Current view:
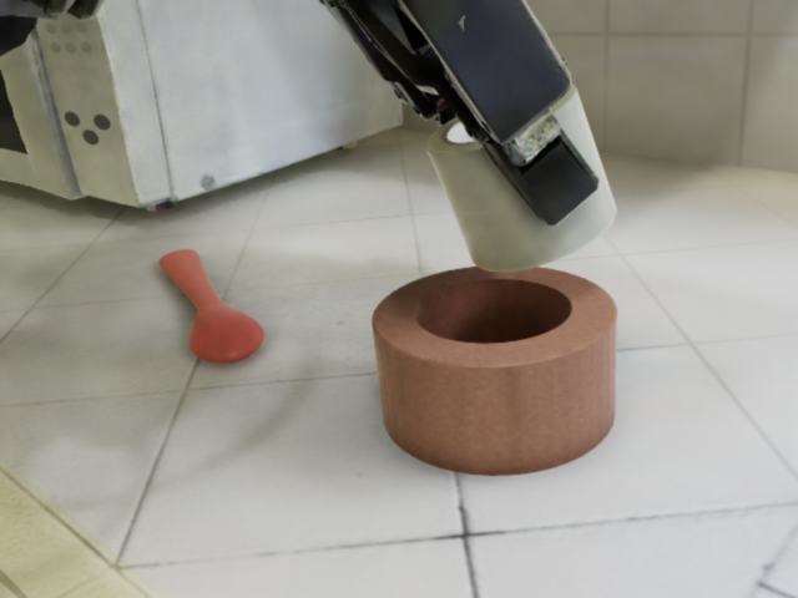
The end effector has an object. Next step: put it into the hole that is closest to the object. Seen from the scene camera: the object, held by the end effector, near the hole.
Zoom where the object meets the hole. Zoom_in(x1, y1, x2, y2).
zoom_in(390, 80, 790, 480)
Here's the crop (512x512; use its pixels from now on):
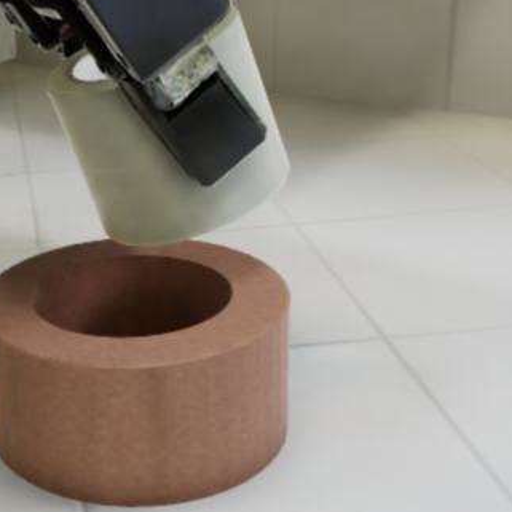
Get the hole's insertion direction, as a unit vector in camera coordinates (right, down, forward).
[0.09, 0.91, 0.39]
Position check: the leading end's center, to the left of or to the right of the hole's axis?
right
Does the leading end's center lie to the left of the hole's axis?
no
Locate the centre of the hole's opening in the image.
(130, 292)
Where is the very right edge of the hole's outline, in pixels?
(232, 289)
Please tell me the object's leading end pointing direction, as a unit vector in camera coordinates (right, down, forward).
[0.39, 0.83, 0.39]
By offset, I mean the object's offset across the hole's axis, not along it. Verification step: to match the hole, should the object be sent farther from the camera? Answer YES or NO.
NO
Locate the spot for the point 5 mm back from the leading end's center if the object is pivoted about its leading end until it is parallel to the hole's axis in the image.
(194, 180)
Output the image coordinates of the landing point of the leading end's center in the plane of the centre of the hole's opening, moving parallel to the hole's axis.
(196, 262)
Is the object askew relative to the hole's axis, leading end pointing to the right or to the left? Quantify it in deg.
17.5° right
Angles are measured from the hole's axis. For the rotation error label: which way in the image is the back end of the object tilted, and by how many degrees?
Left, 17.5°
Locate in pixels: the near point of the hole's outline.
(128, 337)
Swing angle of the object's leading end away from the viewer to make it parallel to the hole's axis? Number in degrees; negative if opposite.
-3.9
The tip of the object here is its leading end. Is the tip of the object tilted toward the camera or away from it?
away
